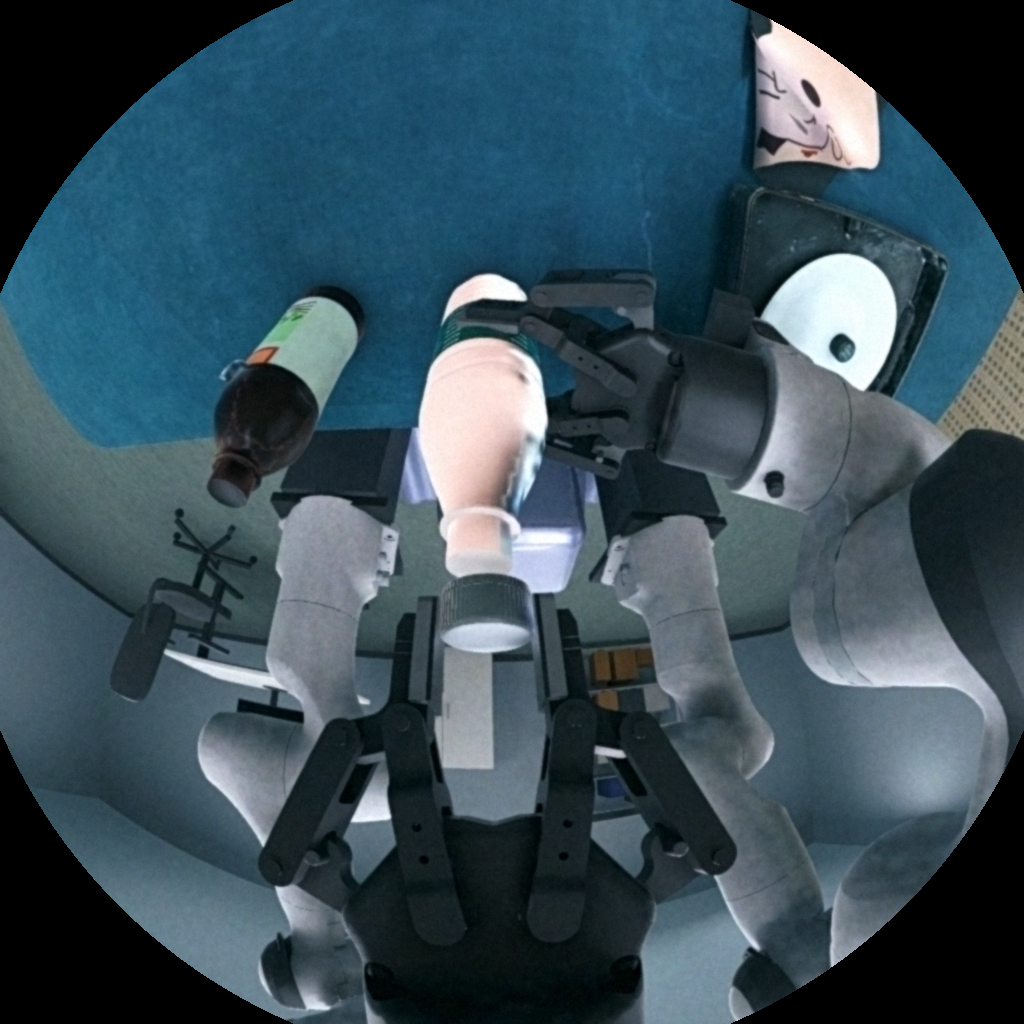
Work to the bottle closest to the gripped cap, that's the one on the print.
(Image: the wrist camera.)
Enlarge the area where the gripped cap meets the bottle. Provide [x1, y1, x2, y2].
[390, 550, 560, 720]
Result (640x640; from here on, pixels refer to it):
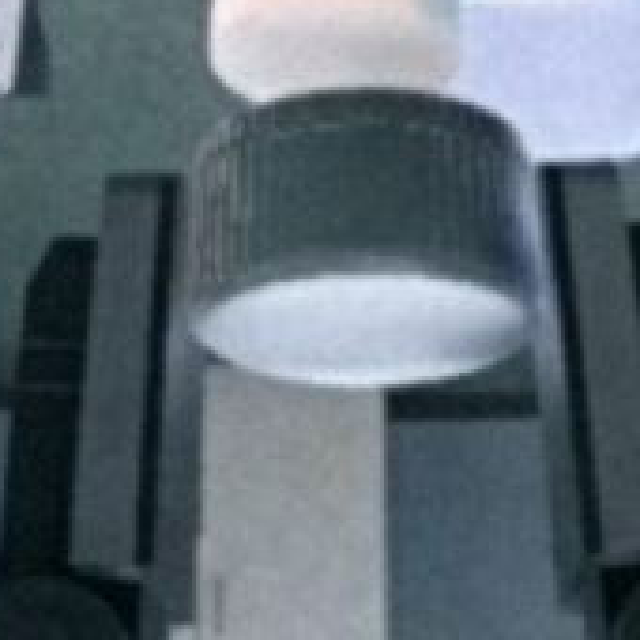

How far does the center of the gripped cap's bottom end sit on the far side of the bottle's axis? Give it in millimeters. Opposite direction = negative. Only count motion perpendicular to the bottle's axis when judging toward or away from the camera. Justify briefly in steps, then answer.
Leading end at [363, 167], bottle at [335, 62]
Gap along the axis ≈ 11.6 mm
Pushed straight on, it lands at [364, 60]
Its miss has a component of 3.2 px closer to the camera
Scale that way ≈ 4.61 px/mm
Offset = 3.2 / 4.61 = 0.7 mm
Answer: -0.7

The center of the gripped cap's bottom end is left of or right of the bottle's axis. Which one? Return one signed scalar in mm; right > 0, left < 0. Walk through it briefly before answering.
Leading end at [363, 167], bottle at [335, 62]
Gap along the axis ≈ 11.6 mm
Pushed straight on, it lands at [364, 60]
Its miss has a component of 28.1 px right
Scale that way ≈ 10.05 px/mm
Offset = 28.1 / 10.05 = 2.8 mm
Answer: 2.8

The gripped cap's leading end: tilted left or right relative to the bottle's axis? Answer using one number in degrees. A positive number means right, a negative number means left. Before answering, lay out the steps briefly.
Leading end at [363, 167]
10 mm back along its center line: [365, 263]
If it were straight, that would be at [363, 265]
The difference has a component of 1.7 px right
At about 10.84 px/mm, that's 1.7 / 10.84 = 0.2 mm
Its back end leans asin(0.2 / 10) = 1° that way, so its leading end points left
Answer: -1

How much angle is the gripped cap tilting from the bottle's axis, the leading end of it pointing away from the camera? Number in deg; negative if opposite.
3

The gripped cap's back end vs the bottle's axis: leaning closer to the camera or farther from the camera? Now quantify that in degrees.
3° closer
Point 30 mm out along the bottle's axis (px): [333, 353]
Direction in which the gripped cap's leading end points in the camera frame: [-0.05, -0.78, 0.62]
